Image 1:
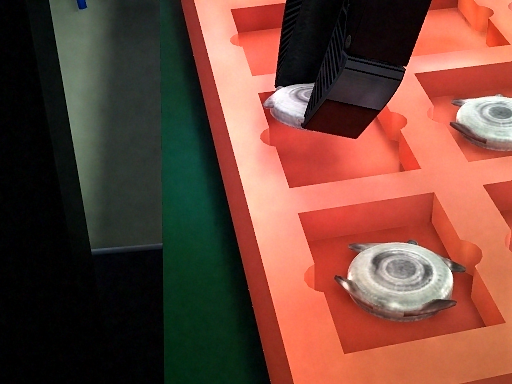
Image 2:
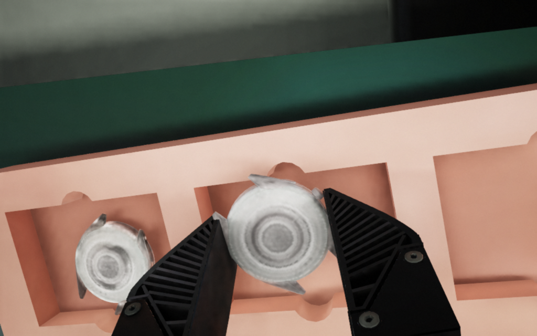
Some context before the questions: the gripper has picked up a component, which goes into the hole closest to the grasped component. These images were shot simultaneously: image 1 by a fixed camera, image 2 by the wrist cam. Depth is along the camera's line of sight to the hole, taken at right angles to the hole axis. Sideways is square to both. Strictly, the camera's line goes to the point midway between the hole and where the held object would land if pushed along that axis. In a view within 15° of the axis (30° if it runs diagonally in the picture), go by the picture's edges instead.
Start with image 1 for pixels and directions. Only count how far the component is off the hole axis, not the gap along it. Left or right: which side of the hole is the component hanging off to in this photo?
left
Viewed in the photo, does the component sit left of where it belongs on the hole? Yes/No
Yes
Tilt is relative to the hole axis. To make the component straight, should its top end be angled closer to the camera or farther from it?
It should be angled closer to the camera.
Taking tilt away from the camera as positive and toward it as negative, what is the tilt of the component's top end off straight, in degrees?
+9°
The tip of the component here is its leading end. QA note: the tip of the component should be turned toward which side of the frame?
Right
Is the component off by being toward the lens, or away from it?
Toward the lens, 7.6 mm.
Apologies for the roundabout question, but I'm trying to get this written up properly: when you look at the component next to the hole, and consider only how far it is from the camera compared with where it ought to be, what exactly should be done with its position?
Move it farther from the camera
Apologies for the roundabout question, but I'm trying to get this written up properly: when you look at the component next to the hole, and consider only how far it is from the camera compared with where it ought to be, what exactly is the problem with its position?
It's too close to the camera
